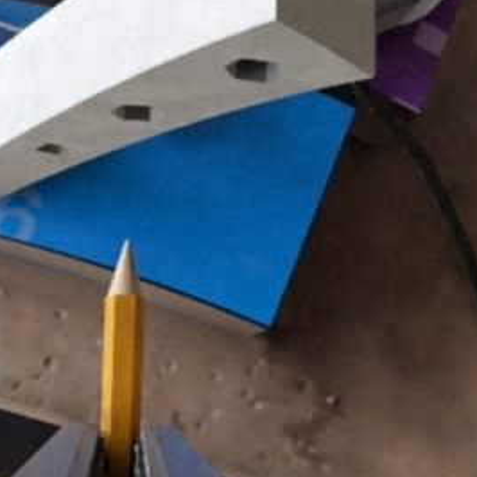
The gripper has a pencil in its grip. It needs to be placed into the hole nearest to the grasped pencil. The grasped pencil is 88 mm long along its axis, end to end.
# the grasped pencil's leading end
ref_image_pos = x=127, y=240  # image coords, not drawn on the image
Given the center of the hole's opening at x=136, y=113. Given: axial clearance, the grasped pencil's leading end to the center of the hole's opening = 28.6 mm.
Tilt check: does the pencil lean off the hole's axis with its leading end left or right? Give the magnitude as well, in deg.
1 deg left
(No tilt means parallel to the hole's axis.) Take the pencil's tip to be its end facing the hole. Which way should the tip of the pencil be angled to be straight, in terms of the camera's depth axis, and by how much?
Toward the camera, 5°
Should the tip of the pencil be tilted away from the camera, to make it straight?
No
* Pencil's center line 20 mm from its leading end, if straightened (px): x=121, y=338
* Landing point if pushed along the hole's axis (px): x=135, y=110
